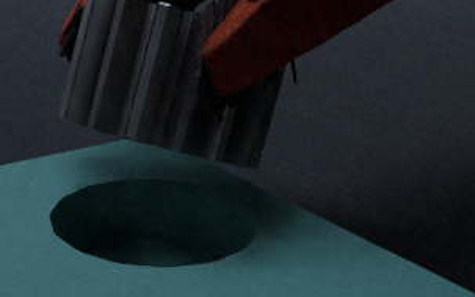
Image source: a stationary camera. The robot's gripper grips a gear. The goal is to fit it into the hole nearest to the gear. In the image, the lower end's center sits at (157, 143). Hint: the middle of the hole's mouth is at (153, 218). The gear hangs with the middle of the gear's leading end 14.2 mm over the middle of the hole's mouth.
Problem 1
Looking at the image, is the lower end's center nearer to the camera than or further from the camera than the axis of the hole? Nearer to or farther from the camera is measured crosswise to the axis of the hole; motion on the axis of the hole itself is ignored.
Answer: Further
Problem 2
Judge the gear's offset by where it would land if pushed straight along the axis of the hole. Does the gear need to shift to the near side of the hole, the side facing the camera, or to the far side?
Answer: near
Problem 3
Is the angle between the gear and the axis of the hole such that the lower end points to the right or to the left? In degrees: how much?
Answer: Left, 12 degrees
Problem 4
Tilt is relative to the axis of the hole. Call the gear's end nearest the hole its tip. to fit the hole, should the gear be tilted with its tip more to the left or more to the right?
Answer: right
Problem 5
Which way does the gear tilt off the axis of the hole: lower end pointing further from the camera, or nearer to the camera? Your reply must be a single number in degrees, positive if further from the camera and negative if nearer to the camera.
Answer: -18
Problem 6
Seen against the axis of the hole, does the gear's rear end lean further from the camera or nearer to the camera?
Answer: Further
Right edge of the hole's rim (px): (258, 223)
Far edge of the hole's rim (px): (155, 179)
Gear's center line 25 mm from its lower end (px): (188, 23)
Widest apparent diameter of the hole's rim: 207 px
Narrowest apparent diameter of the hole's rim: 87 px
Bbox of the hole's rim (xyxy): [50, 179, 257, 266]
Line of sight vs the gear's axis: 88 degrees
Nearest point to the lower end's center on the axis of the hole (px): (156, 153)
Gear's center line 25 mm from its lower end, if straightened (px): (163, 22)
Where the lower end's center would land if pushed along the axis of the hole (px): (154, 206)
